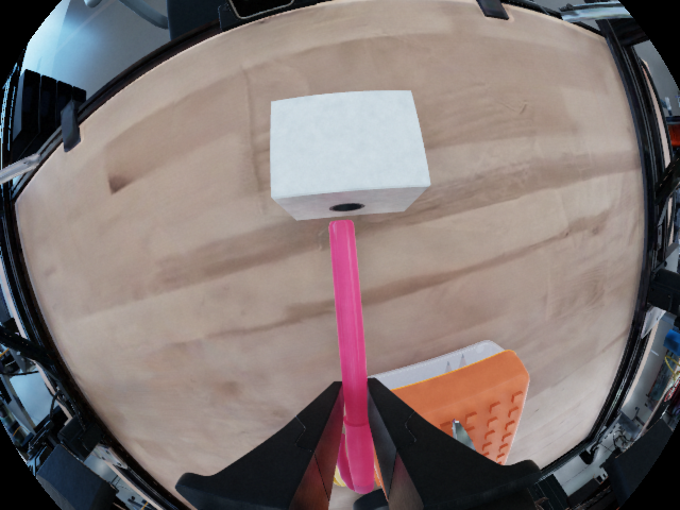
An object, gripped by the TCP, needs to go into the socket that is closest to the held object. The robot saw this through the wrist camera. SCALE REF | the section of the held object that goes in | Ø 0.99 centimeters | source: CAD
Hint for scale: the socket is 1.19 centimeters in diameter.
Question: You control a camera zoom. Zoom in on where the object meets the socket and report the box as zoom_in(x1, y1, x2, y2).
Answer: zoom_in(250, 150, 400, 300)
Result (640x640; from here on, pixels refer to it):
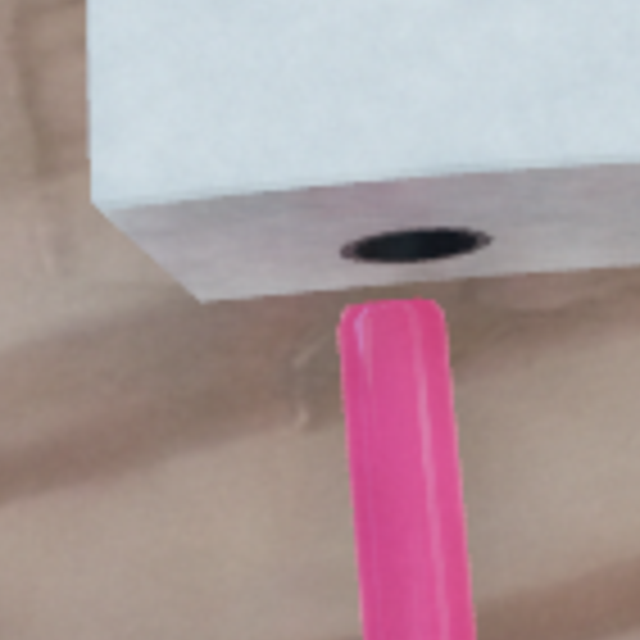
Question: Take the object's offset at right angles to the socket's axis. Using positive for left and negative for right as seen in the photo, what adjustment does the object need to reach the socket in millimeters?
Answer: -2.8 mm
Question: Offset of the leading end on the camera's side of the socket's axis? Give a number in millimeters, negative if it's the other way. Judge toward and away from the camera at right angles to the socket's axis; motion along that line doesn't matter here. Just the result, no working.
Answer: +6.2
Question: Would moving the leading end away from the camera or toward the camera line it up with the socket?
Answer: Away
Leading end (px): (389, 305)
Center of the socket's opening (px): (415, 246)
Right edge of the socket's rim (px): (478, 241)
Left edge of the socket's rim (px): (352, 252)
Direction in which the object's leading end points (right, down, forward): [-0.09, -1.00, -0.02]
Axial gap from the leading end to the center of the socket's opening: 6.5 mm
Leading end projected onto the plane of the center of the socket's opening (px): (383, 234)
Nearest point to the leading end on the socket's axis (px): (421, 314)
